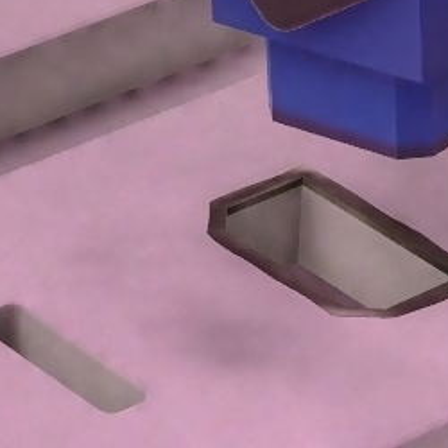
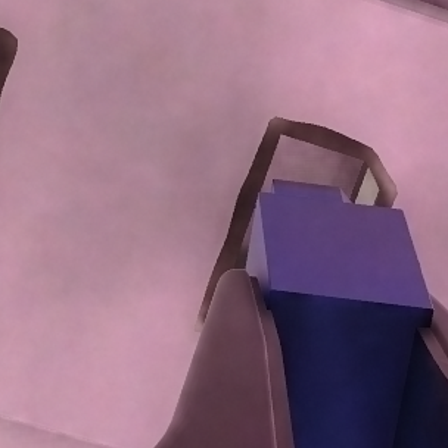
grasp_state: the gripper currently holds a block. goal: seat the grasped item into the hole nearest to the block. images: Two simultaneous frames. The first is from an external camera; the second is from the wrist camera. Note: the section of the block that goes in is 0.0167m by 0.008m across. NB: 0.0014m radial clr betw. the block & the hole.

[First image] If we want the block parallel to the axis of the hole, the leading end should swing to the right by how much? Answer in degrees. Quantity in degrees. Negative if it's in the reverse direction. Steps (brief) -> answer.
Leading end at (363, 123)
10 mm back along its center line: (360, 10)
If it were straight, that would be at (371, 14)
The difference has a component of 11.2 px to the left
At about 12.52 px/mm, that's 11.2 / 12.52 = 0.9 mm
Its back end leans asin(0.9 / 10) = 5° that way, so its leading end points to the right
Answer: -5
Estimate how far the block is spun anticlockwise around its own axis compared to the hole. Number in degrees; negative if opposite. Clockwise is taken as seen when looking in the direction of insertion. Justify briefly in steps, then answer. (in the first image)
Across its leading end, its midline runs from (282, 98) to (447, 148)
Matched to the hole, that would run from (295, 92) to (434, 154)
So it's rolled about 11° anticlockwise
Answer: 11
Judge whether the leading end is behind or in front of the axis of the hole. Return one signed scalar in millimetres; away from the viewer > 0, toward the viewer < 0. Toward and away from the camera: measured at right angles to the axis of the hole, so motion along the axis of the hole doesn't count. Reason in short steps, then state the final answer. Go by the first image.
The first image: leading end at (363, 123), hole at (332, 246)
The second image: leading end at (302, 270), hole at (300, 245)
Let g be the gap along the axis, d the offset away from the first image's camera, and s the offset to the right in the first image
s ≈ 1.9 mm
In the first image it looks 10.1 mm out along the axis: 0.85 g + 0.53 d = 10.1
In the second image it looks -0.5 mm across the axis (right is positive): -0.99 d - 0.17 s = -0.5
Solving: g = 11.8 mm, d = 0.2 mm
Answer: 0.2
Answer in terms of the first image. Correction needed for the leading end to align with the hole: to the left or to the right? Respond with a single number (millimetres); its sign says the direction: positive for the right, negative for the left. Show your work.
Leading end at (363, 123), hole at (332, 246)
Gap along the axis ≈ 11.8 mm
Pushed straight in, it lands at (355, 246)
Its miss has a component of 23.0 px to the right
Scale that way ≈ 12.15 px/mm
Offset = 23.0 / 12.15 = 1.9 mm
Answer: -1.9
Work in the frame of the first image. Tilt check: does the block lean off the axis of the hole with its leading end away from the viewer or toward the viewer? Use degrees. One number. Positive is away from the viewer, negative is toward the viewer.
-4
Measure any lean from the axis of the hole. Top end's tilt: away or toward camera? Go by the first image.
away
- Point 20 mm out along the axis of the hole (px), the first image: (346, 34)
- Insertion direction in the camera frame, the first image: [-0.06, 0.85, 0.52]
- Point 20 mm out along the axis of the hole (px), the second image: (324, 320)
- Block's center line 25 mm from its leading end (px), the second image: (326, 416)
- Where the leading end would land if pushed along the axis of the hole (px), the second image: (289, 229)
